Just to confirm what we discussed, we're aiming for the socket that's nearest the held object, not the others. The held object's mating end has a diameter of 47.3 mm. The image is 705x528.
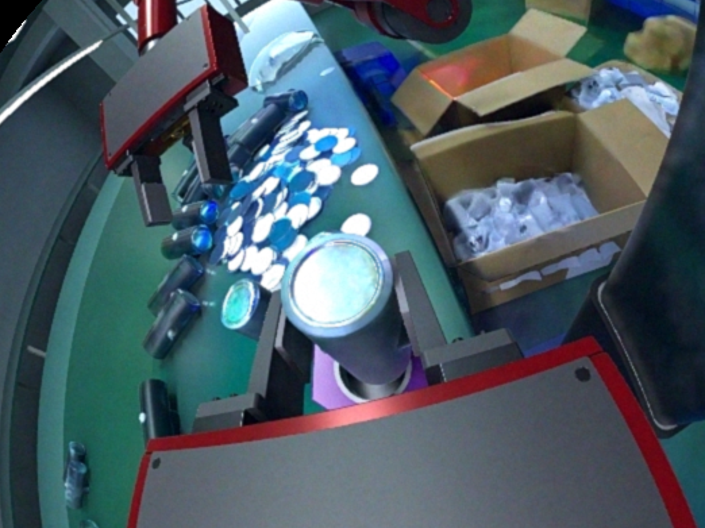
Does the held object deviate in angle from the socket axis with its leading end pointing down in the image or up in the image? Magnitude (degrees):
Down, 6.2 deg
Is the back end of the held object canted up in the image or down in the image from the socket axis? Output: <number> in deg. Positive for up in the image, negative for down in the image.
6.2
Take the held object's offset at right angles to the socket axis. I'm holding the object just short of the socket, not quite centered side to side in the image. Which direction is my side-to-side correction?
Leftward.
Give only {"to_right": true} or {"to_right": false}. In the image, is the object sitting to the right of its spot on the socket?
{"to_right": true}
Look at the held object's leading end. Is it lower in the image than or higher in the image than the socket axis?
Higher
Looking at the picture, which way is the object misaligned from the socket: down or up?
Up
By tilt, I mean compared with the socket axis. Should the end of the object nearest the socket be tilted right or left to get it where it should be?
left
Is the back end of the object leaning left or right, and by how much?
Left, 4.1°
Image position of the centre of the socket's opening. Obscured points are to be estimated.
(372, 366)
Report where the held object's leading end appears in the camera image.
(377, 352)
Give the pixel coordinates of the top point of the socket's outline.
(372, 333)
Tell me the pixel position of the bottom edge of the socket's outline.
(372, 400)
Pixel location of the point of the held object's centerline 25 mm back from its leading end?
(371, 342)
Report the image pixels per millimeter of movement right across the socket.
1.4
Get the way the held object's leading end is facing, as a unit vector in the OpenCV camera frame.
[0.13, 0.36, 0.92]
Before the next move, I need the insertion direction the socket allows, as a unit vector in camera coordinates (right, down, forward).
[0.06, 0.26, 0.96]
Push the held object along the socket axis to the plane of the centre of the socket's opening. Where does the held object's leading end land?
(378, 353)
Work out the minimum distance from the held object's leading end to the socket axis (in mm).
10.5 mm
